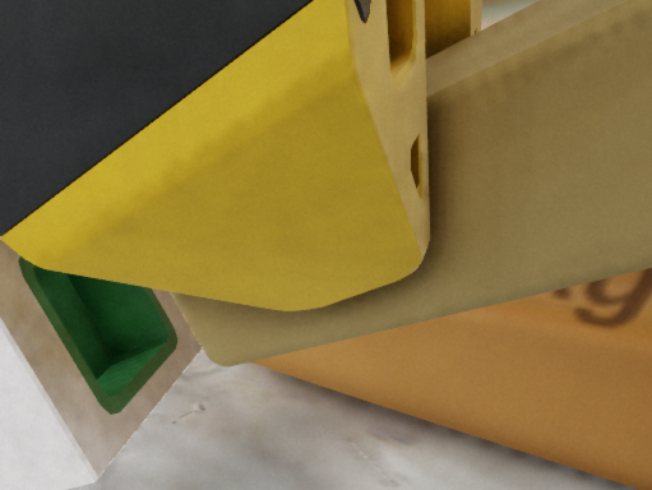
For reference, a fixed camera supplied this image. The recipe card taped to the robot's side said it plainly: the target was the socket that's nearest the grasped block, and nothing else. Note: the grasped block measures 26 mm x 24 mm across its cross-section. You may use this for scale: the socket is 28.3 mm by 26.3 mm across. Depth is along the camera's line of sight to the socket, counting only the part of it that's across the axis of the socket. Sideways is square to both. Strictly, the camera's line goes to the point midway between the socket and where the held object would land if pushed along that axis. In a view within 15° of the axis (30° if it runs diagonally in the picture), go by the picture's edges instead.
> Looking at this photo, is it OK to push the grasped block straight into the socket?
Not yet. Swing the grasped block's back end 4.8° toward the top of the picture and 6.4° to the far side, pivoting on its leading end. Roll it 7.2° clockwise, as seen from its back end. Move the grasped block 2 mm toward the top of the picture. Then slide it straight in.

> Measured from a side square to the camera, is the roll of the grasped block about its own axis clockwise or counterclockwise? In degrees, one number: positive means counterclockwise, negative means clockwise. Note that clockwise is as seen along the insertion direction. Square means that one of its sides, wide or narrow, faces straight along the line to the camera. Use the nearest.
17.9

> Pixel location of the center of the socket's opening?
(107, 304)

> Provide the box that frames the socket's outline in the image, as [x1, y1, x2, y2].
[27, 220, 171, 403]

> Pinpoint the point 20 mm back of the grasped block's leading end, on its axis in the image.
(333, 222)

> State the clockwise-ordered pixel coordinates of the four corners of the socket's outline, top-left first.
(27, 265), (104, 220), (171, 336), (110, 403)

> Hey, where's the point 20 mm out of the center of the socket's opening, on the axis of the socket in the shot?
(205, 254)

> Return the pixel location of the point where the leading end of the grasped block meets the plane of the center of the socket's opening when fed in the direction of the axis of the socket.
(113, 315)

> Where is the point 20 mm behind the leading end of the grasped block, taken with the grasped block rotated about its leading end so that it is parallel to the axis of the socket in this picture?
(333, 208)
